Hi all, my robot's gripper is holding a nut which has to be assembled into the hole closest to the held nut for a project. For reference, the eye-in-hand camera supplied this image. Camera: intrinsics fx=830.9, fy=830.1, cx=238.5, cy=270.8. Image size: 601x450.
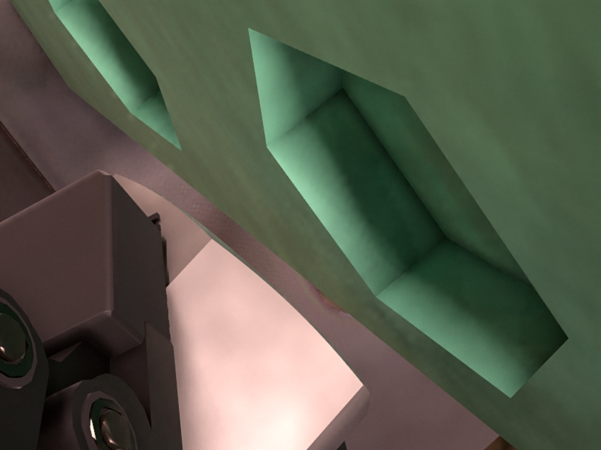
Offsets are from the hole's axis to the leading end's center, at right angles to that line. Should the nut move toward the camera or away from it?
toward

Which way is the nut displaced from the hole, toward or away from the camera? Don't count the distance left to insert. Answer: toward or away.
away

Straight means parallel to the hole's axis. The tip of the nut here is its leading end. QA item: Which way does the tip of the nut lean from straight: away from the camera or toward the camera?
The tip leans 2° toward the camera.

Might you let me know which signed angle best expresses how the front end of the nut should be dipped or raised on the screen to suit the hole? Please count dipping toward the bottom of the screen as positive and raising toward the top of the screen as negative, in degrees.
+8°

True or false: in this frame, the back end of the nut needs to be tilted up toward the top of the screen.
True

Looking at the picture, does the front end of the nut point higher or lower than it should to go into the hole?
higher
